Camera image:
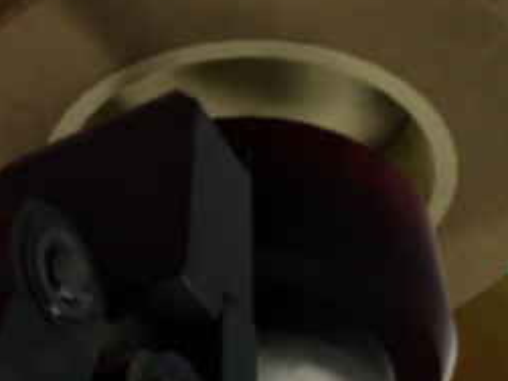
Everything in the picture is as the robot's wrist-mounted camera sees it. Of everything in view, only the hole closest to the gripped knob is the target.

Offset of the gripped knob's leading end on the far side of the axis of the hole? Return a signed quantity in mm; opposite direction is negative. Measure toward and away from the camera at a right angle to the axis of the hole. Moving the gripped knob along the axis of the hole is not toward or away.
0
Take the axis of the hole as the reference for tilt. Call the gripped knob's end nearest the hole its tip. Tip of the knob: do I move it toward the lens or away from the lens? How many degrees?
Toward the lens, 6°
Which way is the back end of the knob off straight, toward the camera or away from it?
Toward the camera, by 6°.
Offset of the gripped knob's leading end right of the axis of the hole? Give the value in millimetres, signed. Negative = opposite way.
0
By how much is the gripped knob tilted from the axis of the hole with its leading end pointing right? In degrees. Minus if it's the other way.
3
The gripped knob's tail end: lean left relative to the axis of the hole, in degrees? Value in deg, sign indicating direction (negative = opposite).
3
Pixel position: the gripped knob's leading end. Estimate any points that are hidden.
[253, 246]
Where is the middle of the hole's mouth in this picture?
[247, 187]
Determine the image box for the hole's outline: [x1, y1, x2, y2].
[63, 56, 435, 293]
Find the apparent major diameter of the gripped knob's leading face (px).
357 px
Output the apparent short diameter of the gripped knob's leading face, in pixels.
242 px
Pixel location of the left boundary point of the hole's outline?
[63, 192]
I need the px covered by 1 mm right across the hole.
11.9
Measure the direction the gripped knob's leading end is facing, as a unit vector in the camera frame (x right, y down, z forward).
[0.10, -0.62, 0.77]
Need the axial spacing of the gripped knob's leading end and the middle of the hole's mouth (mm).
6 mm
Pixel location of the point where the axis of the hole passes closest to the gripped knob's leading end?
[249, 245]
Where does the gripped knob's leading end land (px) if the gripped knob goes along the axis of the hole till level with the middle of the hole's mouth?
[251, 188]
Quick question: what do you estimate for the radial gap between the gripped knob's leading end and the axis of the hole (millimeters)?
0 mm
